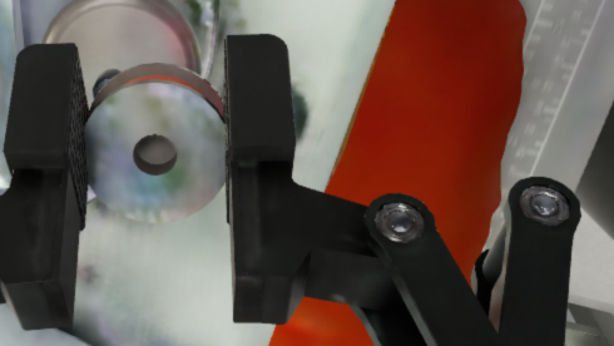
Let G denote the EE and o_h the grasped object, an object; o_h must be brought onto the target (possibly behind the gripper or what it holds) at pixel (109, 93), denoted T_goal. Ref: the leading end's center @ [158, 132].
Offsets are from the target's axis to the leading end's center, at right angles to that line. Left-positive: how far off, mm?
-8 mm

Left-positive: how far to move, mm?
8 mm

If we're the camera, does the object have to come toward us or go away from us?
toward us

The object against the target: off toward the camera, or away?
away

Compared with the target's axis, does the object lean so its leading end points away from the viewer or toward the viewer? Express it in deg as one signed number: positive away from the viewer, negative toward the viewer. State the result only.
-3

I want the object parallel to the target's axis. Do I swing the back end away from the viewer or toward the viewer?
Toward
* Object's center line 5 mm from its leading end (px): [156, 145]
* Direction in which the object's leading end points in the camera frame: [0.08, -0.39, 0.92]
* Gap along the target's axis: 8 mm
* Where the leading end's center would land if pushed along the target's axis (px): [160, 115]
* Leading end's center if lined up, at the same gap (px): [103, 109]
